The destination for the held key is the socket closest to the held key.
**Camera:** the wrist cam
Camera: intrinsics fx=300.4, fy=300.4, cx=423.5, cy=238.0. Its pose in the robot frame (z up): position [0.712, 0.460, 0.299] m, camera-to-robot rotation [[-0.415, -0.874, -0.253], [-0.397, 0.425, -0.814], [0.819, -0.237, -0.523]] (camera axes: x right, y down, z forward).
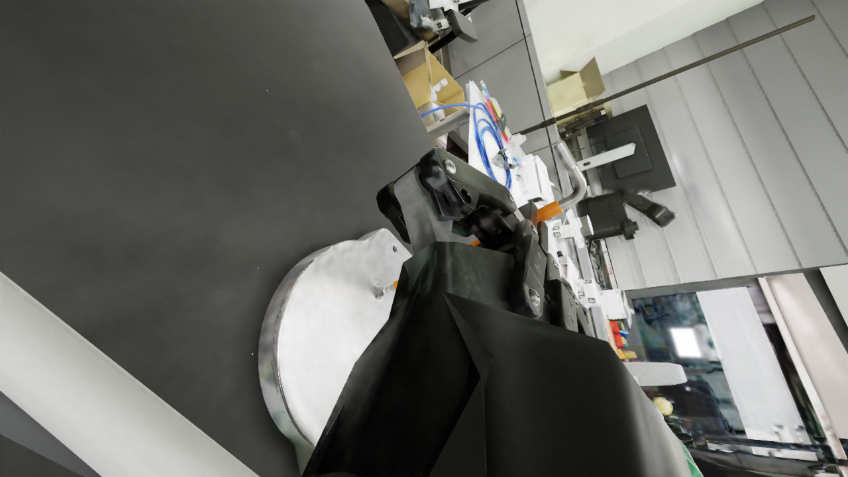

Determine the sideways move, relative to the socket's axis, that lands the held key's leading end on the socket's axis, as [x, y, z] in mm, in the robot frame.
[0.7, 0.0, 0.0]
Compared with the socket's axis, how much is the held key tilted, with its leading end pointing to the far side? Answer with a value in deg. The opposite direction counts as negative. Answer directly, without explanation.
1
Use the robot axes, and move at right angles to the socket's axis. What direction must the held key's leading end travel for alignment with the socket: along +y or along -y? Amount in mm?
0.0 mm
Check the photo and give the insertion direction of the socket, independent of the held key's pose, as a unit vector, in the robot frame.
[0.00, 0.00, -1.00]
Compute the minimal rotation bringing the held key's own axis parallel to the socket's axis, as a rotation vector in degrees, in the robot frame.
[-4, -11, 0]
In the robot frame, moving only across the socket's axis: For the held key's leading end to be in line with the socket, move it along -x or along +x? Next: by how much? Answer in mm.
0.7 mm +x
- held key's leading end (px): [386, 290]
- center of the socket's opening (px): [378, 291]
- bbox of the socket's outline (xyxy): [373, 284, 383, 299]
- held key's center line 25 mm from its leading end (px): [409, 279]
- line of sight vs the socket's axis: 48°
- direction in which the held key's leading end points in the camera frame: [-0.75, 0.43, 0.50]
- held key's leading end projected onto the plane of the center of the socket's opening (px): [379, 292]
